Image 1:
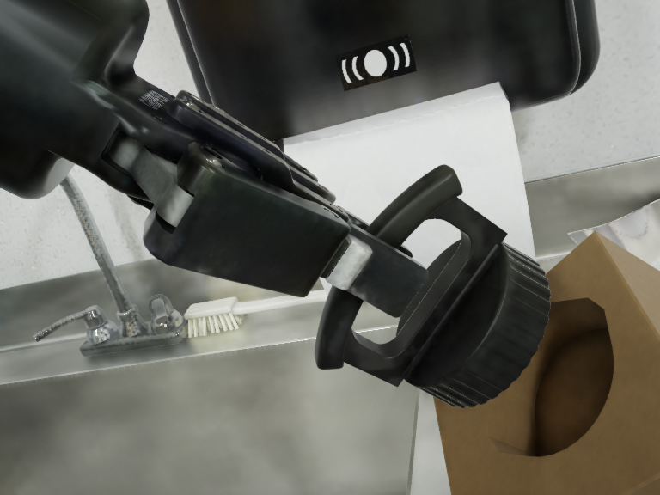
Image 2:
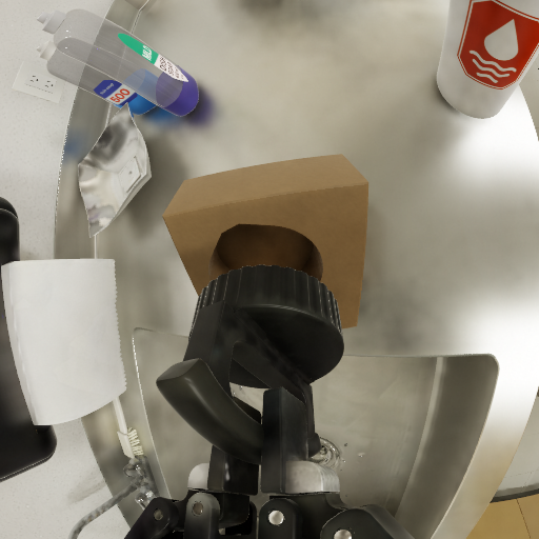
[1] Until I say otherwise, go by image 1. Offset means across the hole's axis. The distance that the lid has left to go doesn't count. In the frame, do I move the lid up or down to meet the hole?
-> down

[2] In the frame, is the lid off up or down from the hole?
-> up

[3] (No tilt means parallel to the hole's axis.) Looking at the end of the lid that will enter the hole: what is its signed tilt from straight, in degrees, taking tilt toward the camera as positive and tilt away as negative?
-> 3°

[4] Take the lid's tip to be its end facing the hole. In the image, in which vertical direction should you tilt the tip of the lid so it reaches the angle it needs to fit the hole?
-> Up

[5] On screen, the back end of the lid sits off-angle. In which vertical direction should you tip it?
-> Down

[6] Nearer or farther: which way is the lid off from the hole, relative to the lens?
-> Nearer

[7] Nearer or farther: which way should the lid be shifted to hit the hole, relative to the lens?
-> Farther
